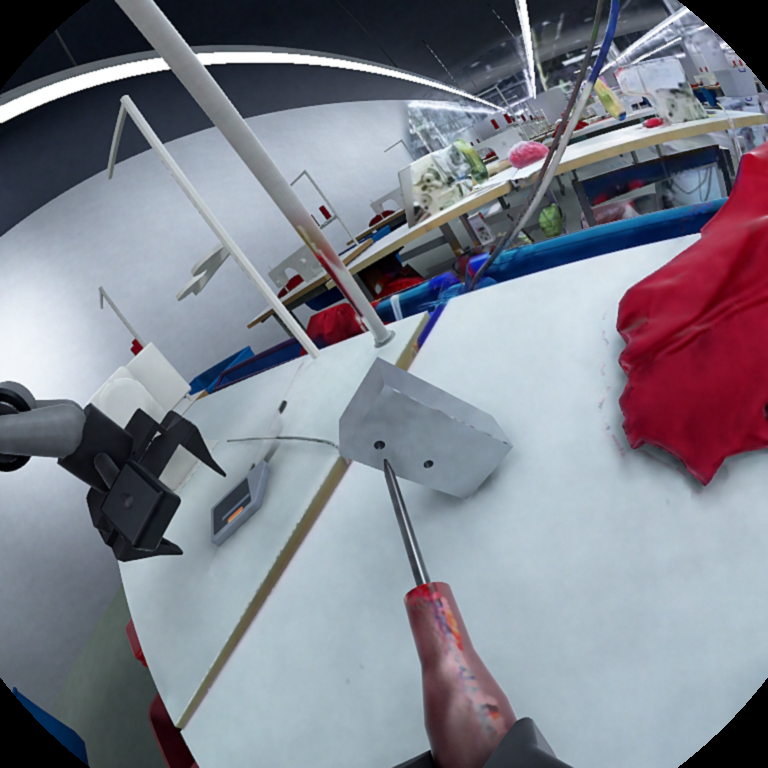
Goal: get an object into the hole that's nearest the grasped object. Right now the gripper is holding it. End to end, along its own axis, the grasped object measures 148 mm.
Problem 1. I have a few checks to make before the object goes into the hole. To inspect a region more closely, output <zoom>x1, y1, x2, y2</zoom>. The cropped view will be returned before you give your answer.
<zoom>330, 420, 430, 520</zoom>
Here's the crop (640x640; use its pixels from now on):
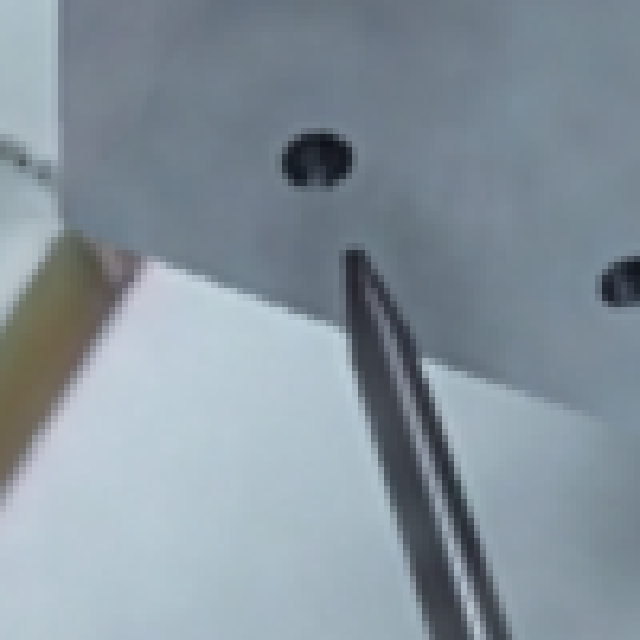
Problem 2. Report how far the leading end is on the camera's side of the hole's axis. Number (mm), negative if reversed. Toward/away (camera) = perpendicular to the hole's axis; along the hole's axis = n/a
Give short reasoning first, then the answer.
Leading end at [354, 257], hole at [317, 160]
Gap along the axis ≈ 2.2 mm
Pushed straight in, it lands at [350, 239]
Its miss has a component of 83.0 px further from the camera
Scale that way ≈ 10.28 px/mm
Offset = 83.0 / 10.28 = 8.1 mm
So: -8.1
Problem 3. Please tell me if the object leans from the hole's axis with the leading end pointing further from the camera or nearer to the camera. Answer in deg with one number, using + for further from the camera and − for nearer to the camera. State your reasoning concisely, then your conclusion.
If it were straight, the object would be seen about 40° from end-on
It's seen about 37° from end-on
Its back end leans 40 - 37 = 3° nearer to the camera, so its leading end points further from the camera
So: 3
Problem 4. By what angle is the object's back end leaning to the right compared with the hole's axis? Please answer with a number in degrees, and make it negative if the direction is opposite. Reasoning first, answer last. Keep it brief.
Leading end at [354, 257]
30 mm back along its center line: [433, 521]
If it were straight, that would be at [410, 548]
The difference has a component of 28.3 px to the right
At about 15.53 px/mm, that's 28.3 / 15.53 = 1.8 mm
Its back end leans asin(1.8 / 30) = 3° that way, so its leading end points to the left
So: 3
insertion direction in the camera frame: [-0.12, -0.45, 0.89]
